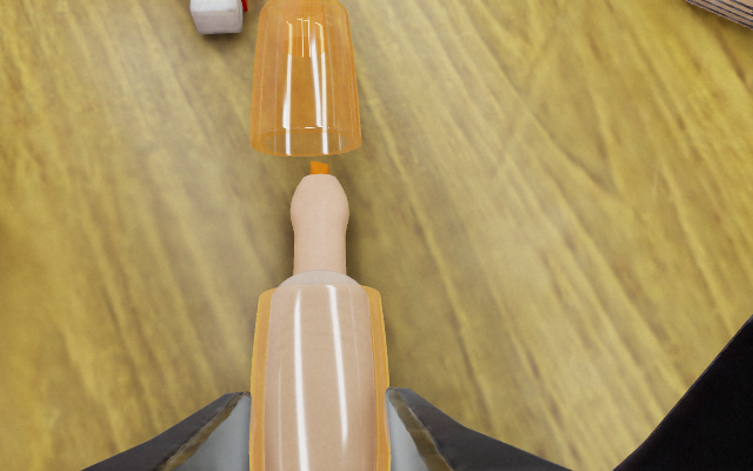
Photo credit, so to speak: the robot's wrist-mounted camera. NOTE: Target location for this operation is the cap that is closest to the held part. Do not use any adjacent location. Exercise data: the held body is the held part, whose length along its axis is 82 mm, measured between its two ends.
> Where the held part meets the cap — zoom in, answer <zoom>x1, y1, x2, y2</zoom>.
<zoom>170, 70, 440, 340</zoom>
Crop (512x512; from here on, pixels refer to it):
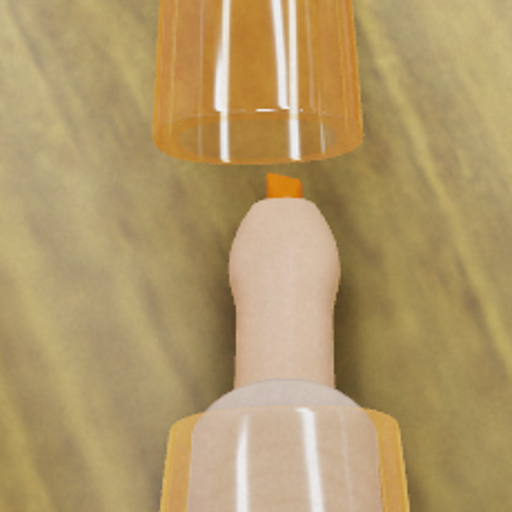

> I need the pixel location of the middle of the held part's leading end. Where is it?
[283, 174]

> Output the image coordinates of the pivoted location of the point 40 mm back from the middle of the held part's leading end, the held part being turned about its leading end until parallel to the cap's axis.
[291, 501]

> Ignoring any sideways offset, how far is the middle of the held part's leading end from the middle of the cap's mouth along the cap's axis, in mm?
2.8 mm

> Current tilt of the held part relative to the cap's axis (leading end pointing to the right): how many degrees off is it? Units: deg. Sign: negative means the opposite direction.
1.0

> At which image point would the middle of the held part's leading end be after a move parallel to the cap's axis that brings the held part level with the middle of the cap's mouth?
[283, 153]

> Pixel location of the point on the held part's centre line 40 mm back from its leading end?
[285, 487]

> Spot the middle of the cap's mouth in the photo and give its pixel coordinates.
[258, 139]

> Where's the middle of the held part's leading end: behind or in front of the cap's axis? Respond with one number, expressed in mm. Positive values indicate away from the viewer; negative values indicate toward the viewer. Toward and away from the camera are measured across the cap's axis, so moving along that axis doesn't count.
4.0

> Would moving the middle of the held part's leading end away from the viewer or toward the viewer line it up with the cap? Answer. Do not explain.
Toward

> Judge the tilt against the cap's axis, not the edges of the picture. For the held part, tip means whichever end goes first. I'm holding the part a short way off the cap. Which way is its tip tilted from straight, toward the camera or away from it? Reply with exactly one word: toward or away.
away

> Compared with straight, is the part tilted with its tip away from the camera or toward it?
It's tilted with its tip away from the camera.
